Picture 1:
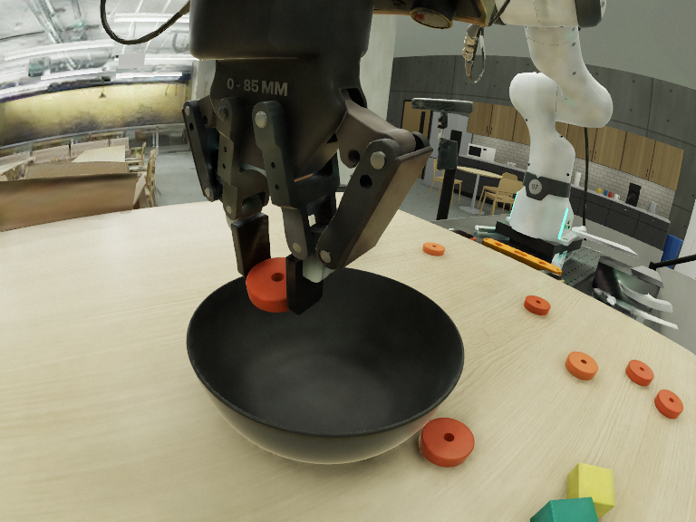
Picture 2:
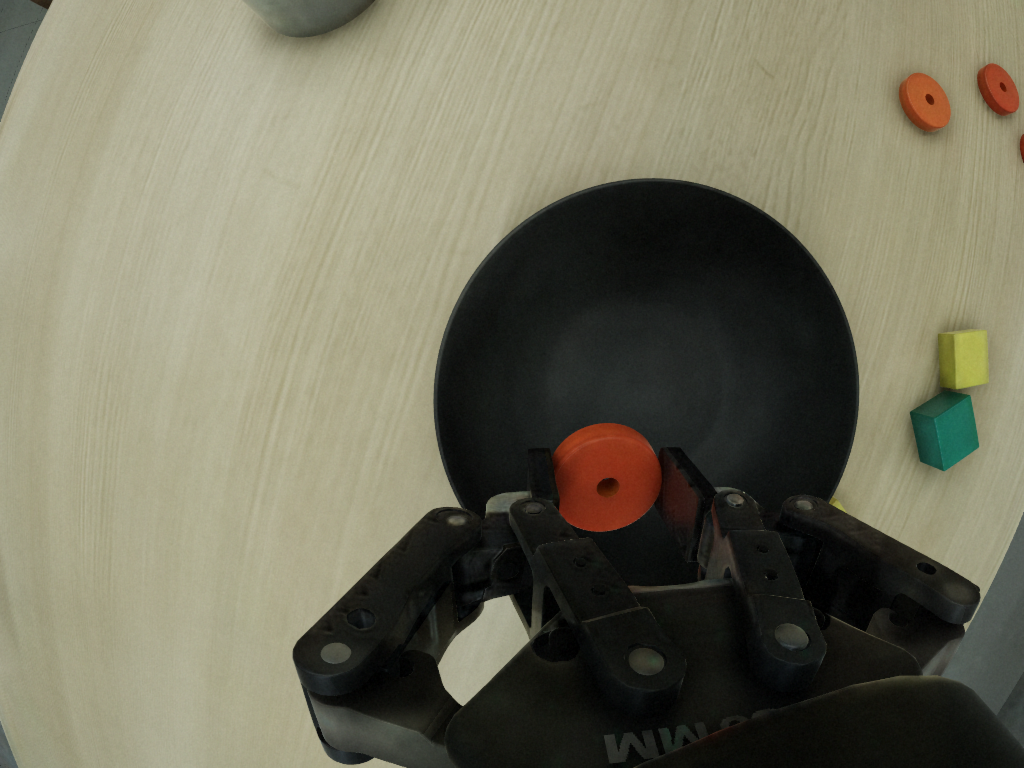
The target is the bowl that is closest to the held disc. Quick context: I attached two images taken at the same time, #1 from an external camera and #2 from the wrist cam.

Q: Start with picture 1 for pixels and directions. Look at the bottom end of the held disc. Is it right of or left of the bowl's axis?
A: Left

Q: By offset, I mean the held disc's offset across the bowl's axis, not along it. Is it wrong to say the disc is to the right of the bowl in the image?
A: Yes

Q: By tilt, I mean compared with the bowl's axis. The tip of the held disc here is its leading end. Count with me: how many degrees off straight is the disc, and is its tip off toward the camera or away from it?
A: 16.6 degrees, away from the camera.

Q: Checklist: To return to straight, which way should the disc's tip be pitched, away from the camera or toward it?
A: The tip should be pitched 16.6° toward the camera.

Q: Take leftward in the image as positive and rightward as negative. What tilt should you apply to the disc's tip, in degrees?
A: 5.7°
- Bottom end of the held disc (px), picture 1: [279, 289]
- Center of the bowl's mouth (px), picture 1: [327, 322]
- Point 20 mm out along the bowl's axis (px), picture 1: [330, 293]
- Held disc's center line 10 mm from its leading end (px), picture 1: [277, 277]
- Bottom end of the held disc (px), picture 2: [601, 470]
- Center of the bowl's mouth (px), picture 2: [662, 407]
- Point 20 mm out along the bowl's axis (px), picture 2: [673, 416]
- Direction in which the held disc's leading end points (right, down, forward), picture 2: [-0.02, -0.38, 0.93]
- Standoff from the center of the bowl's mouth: 20.1 mm
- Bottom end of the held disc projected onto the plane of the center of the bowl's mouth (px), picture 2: [597, 456]
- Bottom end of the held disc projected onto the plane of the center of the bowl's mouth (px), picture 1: [279, 318]

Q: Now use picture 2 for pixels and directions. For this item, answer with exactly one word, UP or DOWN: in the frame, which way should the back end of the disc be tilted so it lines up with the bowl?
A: UP

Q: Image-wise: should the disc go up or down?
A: Up

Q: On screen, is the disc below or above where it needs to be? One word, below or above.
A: below

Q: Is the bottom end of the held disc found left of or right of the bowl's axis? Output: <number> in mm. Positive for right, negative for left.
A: -23.6

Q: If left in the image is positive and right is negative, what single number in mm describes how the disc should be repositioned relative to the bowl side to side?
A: -23.6 mm

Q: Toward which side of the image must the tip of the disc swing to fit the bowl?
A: Right

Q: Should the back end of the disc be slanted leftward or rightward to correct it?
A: It should be slanted leftward.
